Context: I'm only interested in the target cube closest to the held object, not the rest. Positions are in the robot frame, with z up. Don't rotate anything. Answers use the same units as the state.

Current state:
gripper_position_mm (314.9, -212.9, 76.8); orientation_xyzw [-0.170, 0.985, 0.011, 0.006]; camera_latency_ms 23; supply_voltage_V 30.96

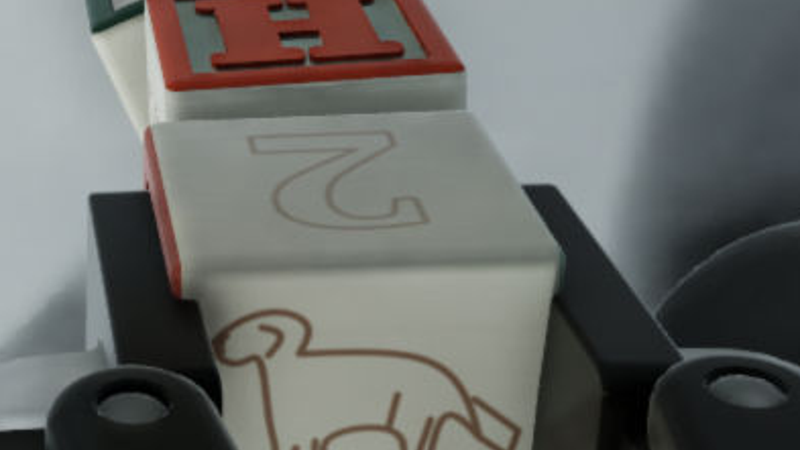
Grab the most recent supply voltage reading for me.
30.96 V
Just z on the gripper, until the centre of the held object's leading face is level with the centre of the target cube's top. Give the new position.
(314.9, -212.9, 67.6)
